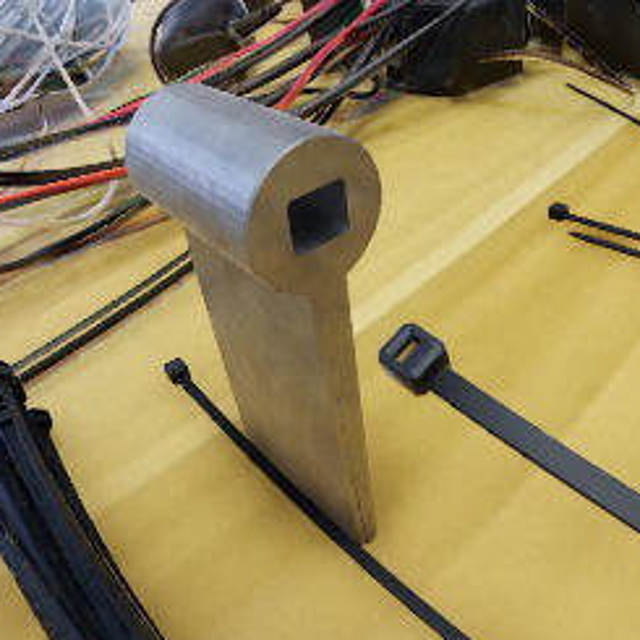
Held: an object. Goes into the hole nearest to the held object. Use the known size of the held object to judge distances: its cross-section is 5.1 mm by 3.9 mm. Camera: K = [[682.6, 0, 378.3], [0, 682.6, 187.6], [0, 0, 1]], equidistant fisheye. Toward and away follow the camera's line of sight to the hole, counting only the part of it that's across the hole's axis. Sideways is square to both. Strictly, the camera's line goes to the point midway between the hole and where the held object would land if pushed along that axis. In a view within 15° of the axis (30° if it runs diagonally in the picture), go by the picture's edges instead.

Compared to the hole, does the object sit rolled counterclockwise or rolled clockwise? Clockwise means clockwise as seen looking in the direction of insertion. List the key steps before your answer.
Across its leading end, its midline runs from (377, 363) to (411, 326)
Matched to the hole, that would run from (375, 358) to (412, 332)
So it's rolled about 21° counterclockwise
Answer: Counterclockwise
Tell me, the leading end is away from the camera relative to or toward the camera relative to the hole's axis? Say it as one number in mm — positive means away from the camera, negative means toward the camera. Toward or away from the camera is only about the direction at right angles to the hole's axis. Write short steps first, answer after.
Leading end at (394, 345), hole at (319, 217)
Gap along the axis ≈ 20.6 mm
Pushed straight in, it lands at (274, 268)
Its miss has a component of 13.1 px toward the camera
Scale that way ≈ 6.18 px/mm
Offset = 13.1 / 6.18 = 2.1 mm
Answer: -2.1
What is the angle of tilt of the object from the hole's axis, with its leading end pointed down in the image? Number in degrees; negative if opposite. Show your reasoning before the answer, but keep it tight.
Leading end at (394, 345)
20 mm back along its center line: (561, 460)
If it were straight, that would be at (562, 445)
The difference has a component of 15.4 px down in the image
At about 11.92 px/mm, that's 15.4 / 11.92 = 1.3 mm
Its tail end leans asin(1.3 / 20) = 4° that way, so its leading end points up in the image
Answer: -4
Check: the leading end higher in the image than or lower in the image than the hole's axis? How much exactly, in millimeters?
Lower, 8.0 mm
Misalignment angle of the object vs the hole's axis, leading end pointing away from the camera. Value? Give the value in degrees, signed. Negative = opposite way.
-7
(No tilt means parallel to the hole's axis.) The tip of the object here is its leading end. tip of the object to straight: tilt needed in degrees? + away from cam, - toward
+7°
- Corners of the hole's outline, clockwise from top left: (285, 203), (344, 176), (350, 229), (295, 258)
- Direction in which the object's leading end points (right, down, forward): [-0.70, -0.39, 0.60]
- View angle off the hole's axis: 43°
